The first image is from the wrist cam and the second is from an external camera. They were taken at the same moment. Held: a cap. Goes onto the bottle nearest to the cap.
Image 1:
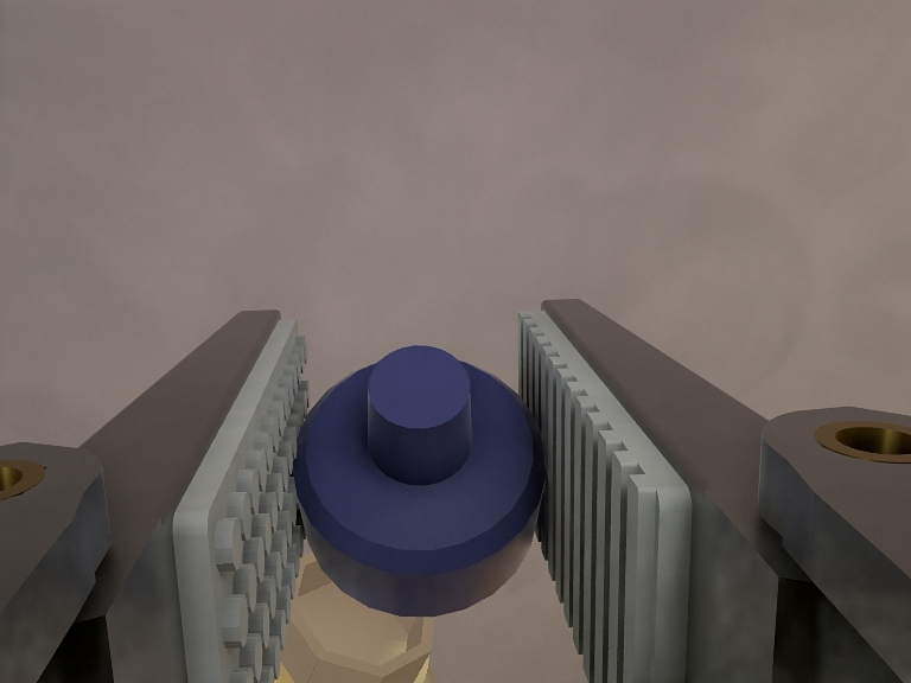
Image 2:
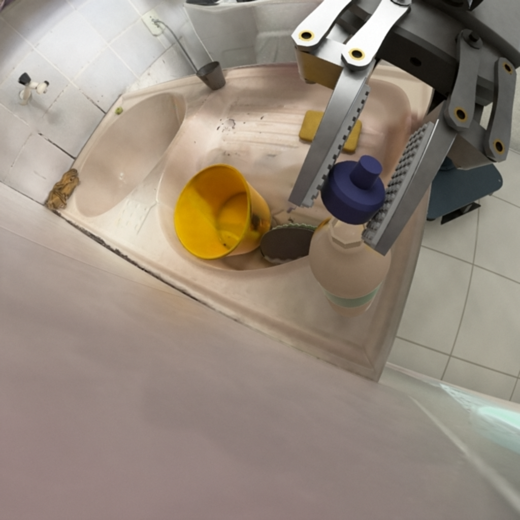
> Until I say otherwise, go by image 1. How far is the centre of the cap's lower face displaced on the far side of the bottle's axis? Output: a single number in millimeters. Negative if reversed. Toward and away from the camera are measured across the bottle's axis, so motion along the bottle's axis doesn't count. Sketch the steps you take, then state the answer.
Image 1: bottom at (421, 504), bottle at (363, 603)
Image 2: bottom at (348, 199), bottle at (348, 225)
Let g be the gap along the axis, d the offset away from image 1's camera, and s the offset to the right in image 1
s ≈ 1.1 mm
In image 1 it looks 11.8 mm out along the axis: 0.66 g + 0.75 d - 0.01 s = 11.8
In image 2 it looks 10.8 mm out along the axis: 0.43 g - 0.61 d + 0.67 s = 10.8
Solving: g = 20.3 mm, d = -2.2 mm
So: -2.2
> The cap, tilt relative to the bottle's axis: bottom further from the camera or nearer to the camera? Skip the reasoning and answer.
Further
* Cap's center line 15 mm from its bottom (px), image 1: (419, 428)
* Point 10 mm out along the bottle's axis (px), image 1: (388, 549)
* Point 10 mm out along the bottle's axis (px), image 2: (347, 215)
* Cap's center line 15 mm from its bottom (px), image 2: (363, 176)
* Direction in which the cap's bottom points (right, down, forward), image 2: [-0.10, 0.38, 0.92]
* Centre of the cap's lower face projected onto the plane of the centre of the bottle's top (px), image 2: (349, 220)
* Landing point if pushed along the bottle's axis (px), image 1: (364, 621)
